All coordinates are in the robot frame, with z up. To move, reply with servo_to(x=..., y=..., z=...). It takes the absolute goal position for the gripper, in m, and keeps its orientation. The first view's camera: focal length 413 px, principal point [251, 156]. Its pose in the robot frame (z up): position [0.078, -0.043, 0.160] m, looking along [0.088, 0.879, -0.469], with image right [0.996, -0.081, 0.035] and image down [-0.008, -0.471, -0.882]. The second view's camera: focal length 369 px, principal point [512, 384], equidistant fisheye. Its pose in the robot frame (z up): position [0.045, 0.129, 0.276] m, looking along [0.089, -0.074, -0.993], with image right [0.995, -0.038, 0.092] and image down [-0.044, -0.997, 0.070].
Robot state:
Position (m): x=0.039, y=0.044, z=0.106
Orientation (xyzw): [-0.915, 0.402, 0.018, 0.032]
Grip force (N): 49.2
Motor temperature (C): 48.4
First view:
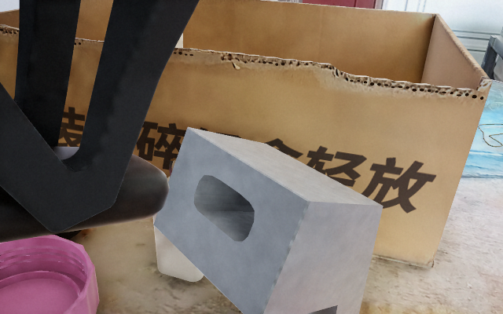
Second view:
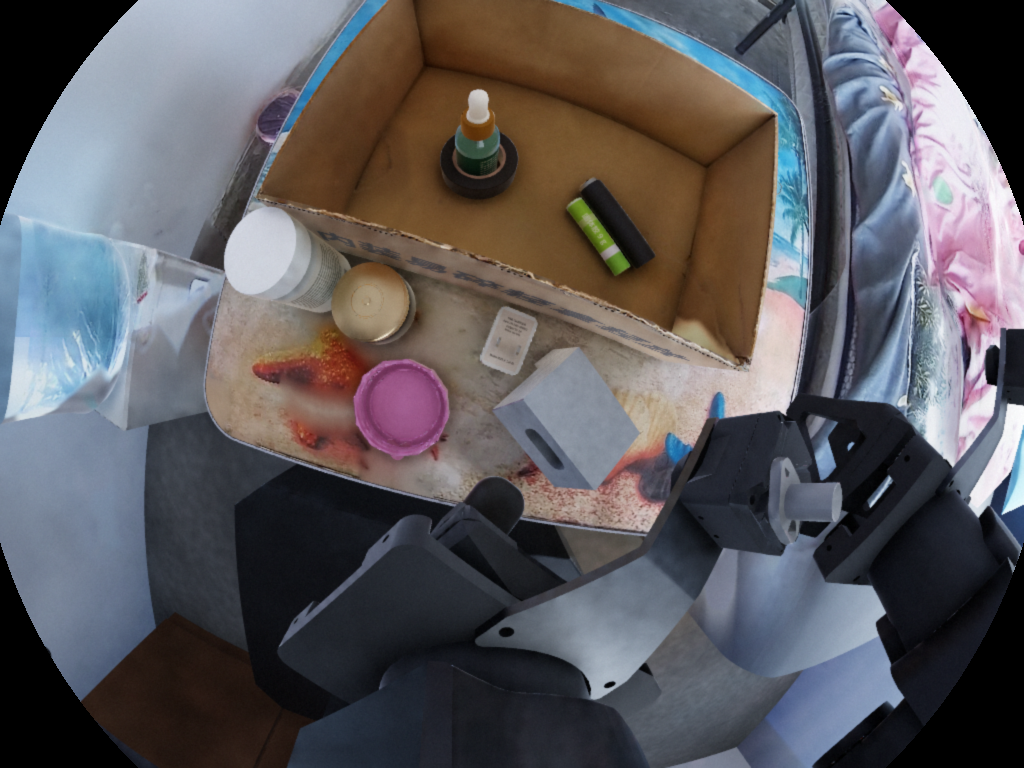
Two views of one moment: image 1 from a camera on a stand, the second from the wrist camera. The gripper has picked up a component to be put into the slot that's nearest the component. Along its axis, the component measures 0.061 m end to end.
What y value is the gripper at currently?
0.044

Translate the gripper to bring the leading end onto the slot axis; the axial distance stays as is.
servo_to(x=0.038, y=0.040, z=0.100)
